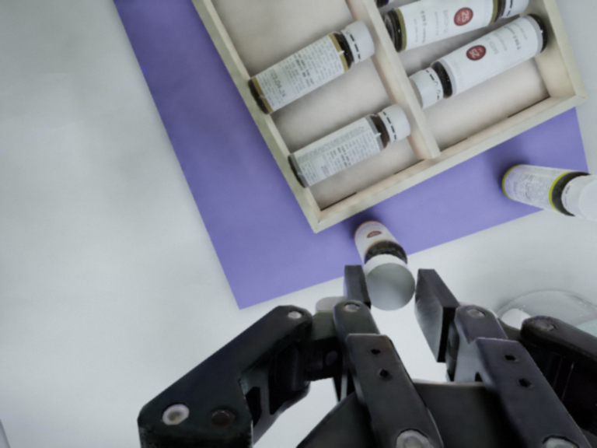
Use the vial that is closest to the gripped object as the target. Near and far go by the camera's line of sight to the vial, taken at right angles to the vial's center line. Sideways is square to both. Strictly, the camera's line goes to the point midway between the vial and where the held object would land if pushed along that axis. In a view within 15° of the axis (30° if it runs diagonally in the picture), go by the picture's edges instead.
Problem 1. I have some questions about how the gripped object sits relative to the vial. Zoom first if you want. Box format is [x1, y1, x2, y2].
[300, 180, 430, 310]
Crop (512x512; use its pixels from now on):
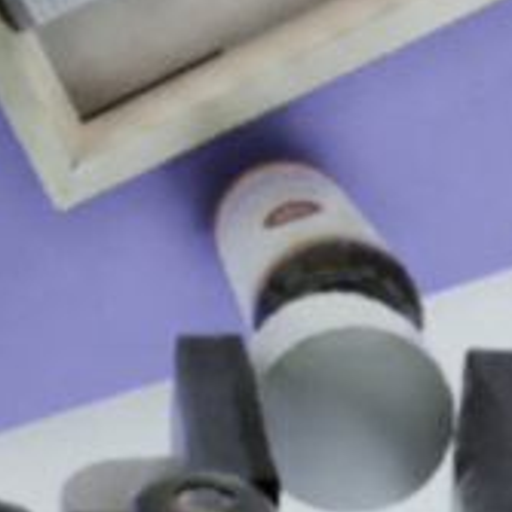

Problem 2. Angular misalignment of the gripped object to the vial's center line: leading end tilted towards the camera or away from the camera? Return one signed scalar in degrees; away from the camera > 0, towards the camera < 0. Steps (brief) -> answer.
If it were straight, the gripped object would be seen about 22° from end-on
It's seen about 21° from end-on
Its tail end leans 22 - 21 = 1° towards the camera, so its leading end points away from the camera
=> 1

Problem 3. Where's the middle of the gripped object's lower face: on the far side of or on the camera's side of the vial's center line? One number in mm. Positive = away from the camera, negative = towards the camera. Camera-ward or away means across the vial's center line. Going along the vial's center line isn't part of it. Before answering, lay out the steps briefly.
Leading end at x=333, y=379, vial at x=351, y=343
Gap along the axis ≈ 35.0 mm
Pushed straight on, it lands at x=287, y=290
Its miss has a component of 75.7 px towards the camera
Scale that way ≈ 7.03 px/mm
Offset = 75.7 / 7.03 = 10.8 mm
=> -10.8

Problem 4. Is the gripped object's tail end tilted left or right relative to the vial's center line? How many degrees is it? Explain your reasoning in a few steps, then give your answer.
Leading end at x=333, y=379
10 mm back along its center line: x=347, y=410
If it were straight, that would be at x=349, y=411
The difference has a component of 1.6 px left
At about 9.49 px/mm, that's 1.6 / 9.49 = 0.2 mm
Its tail end leans asin(0.2 / 10) = 1° that way, so its leading end points right
=> 1 deg left
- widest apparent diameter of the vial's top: 137 px
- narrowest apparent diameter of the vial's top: 125 px
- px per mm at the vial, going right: 7.4
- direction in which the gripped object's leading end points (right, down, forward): [0.07, -0.20, 0.98]
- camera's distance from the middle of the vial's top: 21.4 cm
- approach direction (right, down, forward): [0.04, -0.21, 0.98]
